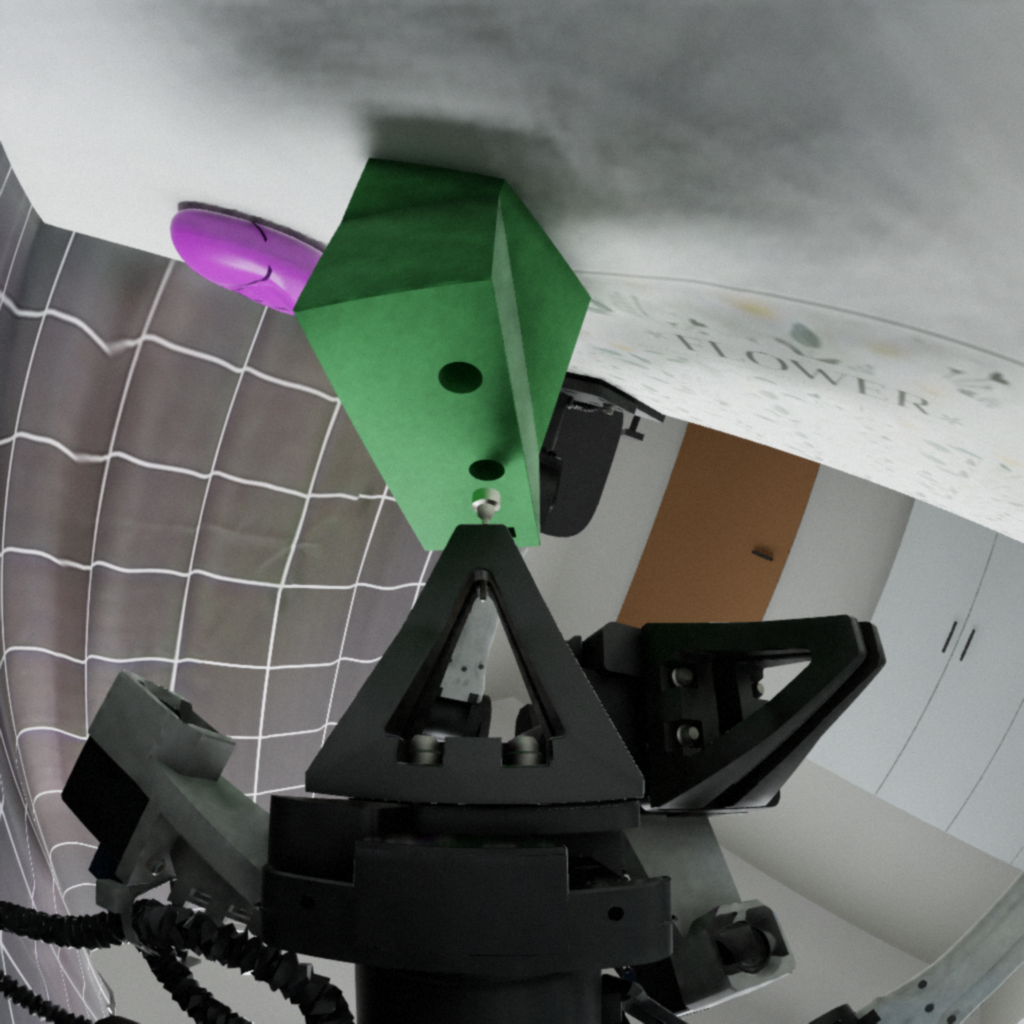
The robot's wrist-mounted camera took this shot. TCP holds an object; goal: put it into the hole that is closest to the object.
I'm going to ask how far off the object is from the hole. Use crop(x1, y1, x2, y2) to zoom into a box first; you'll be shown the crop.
crop(420, 440, 530, 550)
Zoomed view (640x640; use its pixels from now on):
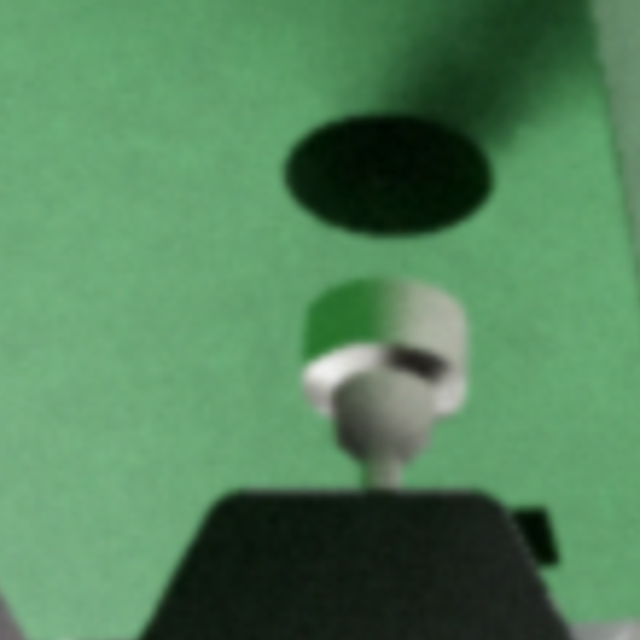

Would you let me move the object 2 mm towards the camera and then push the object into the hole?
Yes. It's already straight, so go ahead.
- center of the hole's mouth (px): (388, 177)
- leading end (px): (386, 322)
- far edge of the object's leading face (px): (384, 366)
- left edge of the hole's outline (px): (283, 172)
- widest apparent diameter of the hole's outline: 209 px
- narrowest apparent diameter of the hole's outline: 123 px
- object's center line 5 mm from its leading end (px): (383, 405)
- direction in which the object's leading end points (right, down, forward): [0.00, -0.85, 0.52]
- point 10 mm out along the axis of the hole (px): (380, 335)
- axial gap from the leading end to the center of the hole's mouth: 8 mm
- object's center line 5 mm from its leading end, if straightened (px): (382, 404)
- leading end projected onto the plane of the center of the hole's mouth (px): (393, 195)
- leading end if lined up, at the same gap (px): (381, 306)
